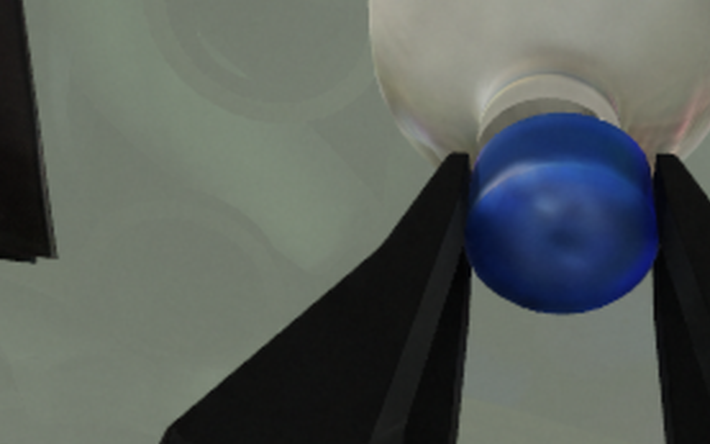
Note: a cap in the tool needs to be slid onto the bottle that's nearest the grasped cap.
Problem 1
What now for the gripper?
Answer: Swing the cap's back end 9° closer to the camera, pivoting on its leading end. Shift the cap 2 mm left. Then guide it straight on.
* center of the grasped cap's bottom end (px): (561, 187)
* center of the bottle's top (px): (548, 166)
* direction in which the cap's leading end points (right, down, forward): [0.03, -0.62, 0.78]
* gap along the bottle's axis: 7 mm
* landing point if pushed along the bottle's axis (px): (562, 165)
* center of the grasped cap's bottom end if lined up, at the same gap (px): (547, 187)
